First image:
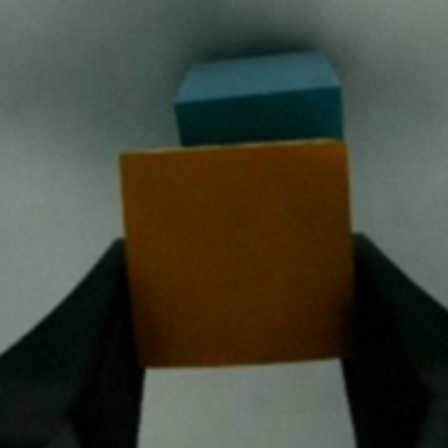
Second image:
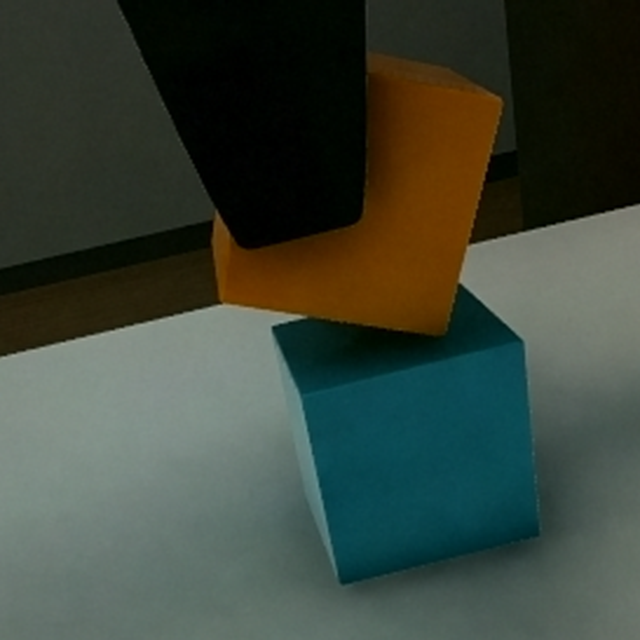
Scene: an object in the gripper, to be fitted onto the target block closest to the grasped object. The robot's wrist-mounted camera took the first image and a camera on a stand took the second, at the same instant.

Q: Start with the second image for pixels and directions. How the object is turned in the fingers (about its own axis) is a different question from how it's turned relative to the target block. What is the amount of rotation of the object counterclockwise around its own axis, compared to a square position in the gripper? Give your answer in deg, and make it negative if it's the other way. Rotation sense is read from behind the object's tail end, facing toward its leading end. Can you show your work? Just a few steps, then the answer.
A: Across its leading end, its midline runs from (214, 271) to (422, 303)
Square in the fingers, that would run from (214, 269) to (423, 305)
So it's rolled about 3° counterclockwise
Final answer: 3
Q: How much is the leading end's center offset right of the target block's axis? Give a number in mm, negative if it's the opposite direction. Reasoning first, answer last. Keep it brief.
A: Leading end at (320, 287), target block at (386, 331)
Gap along the axis ≈ 8.8 mm
Pushed straight on, it lands at (329, 332)
Its miss has a component of 57.3 px left
Scale that way ≈ 5.27 px/mm
Offset = 57.3 / 5.27 = 10.9 mm
Final answer: -10.9
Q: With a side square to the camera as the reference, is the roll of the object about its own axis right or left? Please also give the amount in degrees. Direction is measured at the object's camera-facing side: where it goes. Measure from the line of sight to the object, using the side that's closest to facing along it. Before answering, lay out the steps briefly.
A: Across its leading end, its midline runs from (214, 271) to (422, 303)
Square to the camera, that would run from (215, 266) to (425, 309)
So it's rolled about 10° right
Final answer: 10 degrees right
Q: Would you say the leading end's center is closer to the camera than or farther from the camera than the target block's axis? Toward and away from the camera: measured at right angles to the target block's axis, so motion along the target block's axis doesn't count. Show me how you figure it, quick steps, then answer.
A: The second image: leading end at (320, 287), target block at (386, 331)
The first image: leading end at (242, 226), target block at (265, 171)
Let g be the gap along the axis, d the offset away from the second image's camera, and s the offset to the right in the second image
s ≈ -10.9 mm
In the second image it looks 10.0 mm out along the axis: 0.94 g + 0.33 d + 0.01 s = 10.0
In the first image it looks -6.3 mm across the axis (right is positive): -1.0 d + 0.1 s = -6.3
Solving: g = 8.9 mm, d = 5.2 mm
Final answer: Farther
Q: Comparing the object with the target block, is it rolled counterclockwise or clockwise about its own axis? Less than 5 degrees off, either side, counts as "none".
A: none
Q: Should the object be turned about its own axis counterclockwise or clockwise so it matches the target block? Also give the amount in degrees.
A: 3 degrees counterclockwise
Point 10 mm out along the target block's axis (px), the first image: (266, 189)
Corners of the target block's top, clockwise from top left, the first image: (172, 103), (342, 84), (350, 232), (197, 247)
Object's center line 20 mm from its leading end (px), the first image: (240, 241)
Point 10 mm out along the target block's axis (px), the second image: (378, 279)
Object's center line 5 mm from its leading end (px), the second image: (325, 261)
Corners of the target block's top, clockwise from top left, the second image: (267, 323), (460, 278), (526, 339), (299, 394)
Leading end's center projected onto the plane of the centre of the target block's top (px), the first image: (243, 209)
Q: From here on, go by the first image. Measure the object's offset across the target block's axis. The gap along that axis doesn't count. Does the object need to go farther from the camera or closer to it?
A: Closer to the camera, by 10.6 mm.
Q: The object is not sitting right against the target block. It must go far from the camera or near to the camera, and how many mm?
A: Near to the camera, by 10.6 mm.
